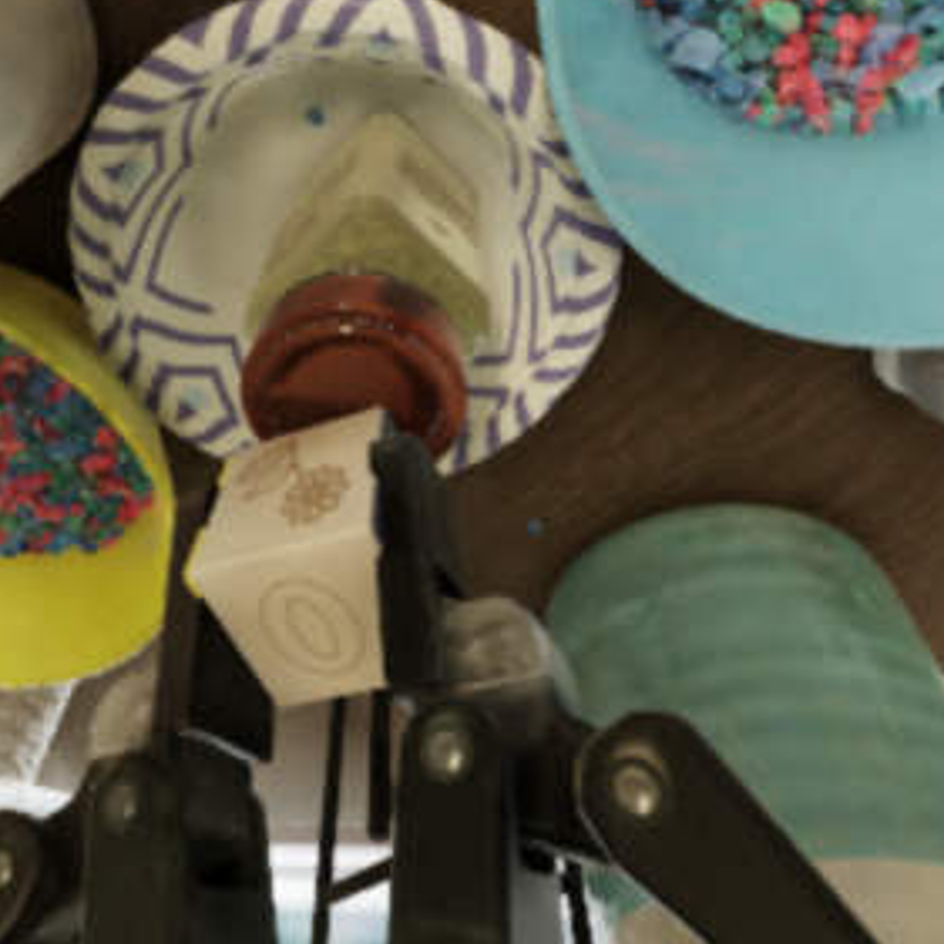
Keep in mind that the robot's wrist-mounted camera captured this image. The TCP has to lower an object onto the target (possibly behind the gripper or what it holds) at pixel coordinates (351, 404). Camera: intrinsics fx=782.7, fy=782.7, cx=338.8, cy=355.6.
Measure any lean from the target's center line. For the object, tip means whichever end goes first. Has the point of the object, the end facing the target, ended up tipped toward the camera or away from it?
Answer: Away from it
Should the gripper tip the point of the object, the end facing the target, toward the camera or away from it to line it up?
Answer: Toward the camera
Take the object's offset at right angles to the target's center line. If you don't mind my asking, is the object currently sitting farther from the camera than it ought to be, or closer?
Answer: farther
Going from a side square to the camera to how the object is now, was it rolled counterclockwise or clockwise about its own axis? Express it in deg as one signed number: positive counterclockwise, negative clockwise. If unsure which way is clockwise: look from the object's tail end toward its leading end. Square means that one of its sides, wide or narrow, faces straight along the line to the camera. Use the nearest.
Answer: 31
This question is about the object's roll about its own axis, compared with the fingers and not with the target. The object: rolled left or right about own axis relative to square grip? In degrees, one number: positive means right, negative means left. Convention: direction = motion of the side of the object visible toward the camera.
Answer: 0
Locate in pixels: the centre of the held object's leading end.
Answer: (339, 494)
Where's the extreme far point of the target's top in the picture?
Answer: (339, 489)
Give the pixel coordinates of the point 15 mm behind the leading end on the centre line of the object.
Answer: (329, 554)
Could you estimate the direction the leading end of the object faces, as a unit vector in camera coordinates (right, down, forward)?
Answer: [0.11, -0.49, 0.87]
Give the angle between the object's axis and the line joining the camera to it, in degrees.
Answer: 40
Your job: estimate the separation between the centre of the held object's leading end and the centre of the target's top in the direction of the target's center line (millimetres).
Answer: 17.7
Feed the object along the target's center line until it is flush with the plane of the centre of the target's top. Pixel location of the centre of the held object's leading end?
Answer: (348, 431)
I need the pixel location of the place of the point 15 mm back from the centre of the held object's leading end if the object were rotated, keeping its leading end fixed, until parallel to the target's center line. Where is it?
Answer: (329, 559)
